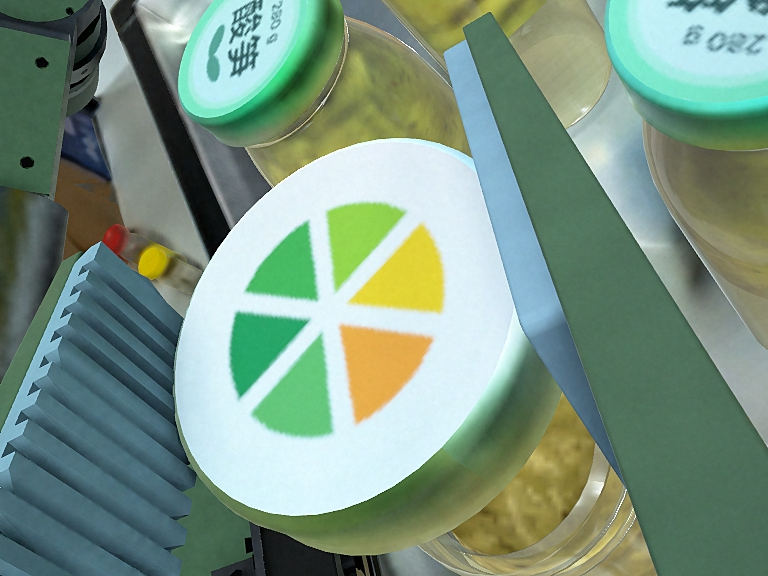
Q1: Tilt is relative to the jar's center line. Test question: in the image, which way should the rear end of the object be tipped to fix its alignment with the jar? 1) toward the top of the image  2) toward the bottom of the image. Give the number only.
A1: 2

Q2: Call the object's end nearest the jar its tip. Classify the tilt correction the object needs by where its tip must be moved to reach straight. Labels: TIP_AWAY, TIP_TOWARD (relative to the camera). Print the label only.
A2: TIP_TOWARD

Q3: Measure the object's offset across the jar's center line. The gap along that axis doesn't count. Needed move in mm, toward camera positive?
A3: -1 mm

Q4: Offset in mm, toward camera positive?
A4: 1 mm

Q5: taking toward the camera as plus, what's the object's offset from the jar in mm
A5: +1 mm

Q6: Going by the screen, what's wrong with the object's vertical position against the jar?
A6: It's high

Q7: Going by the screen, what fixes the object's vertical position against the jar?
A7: Bring it lower
